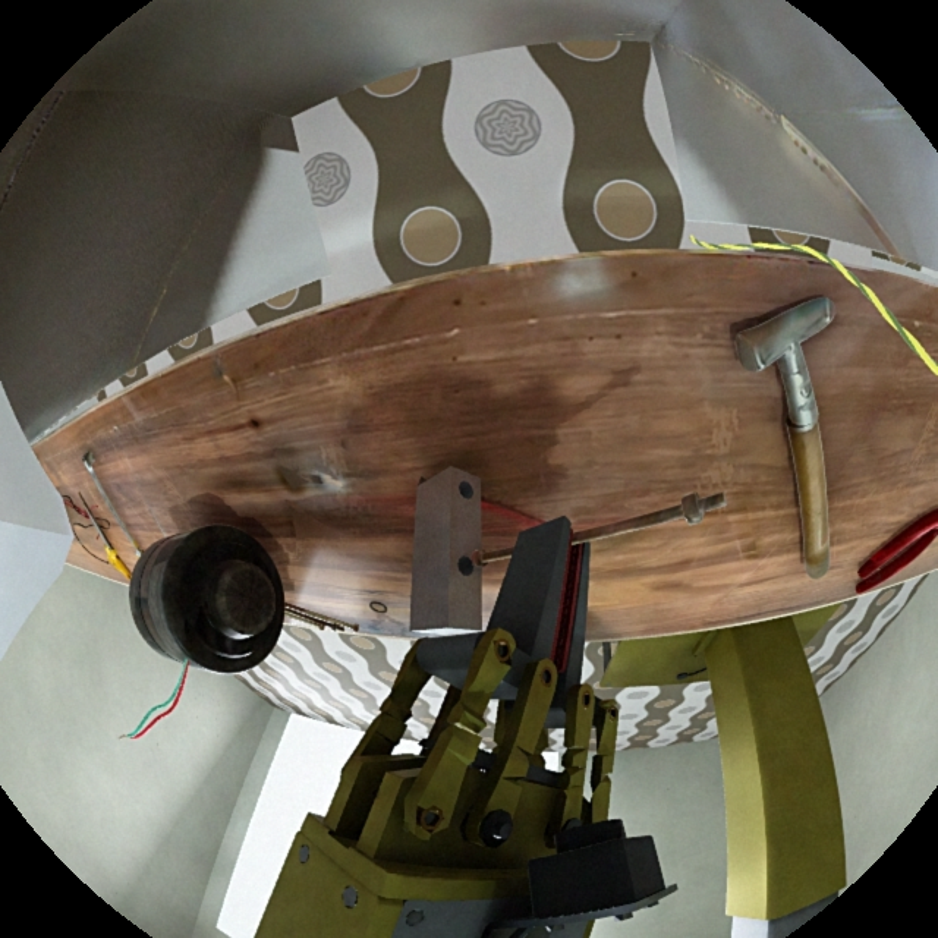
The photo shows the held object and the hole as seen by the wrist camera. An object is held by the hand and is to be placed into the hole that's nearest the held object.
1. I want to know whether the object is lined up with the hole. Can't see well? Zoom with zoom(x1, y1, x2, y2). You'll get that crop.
zoom(410, 480, 560, 630)
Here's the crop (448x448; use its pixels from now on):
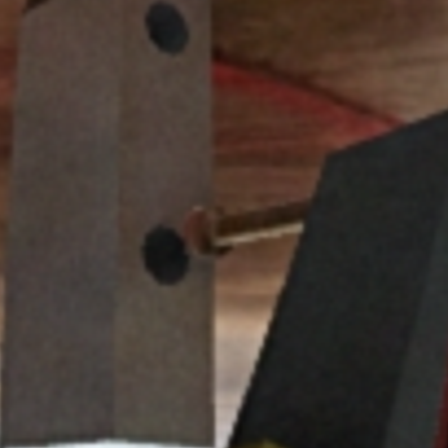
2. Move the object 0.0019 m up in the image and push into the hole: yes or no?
No. That move goes the wrong way. Swing the object's back end 4 deg up in the image, pivoting on its leading end. Move the object 0.0019 m down in the image. Then guide it straight in.
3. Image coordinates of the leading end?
(198, 234)
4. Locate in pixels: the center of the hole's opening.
(165, 255)
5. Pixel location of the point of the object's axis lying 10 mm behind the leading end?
(241, 226)
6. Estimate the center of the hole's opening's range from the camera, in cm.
19.8 cm
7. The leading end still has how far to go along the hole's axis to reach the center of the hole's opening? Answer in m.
0.0088 m
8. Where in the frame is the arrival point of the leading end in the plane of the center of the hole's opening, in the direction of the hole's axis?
(163, 245)
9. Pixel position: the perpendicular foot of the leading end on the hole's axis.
(201, 245)
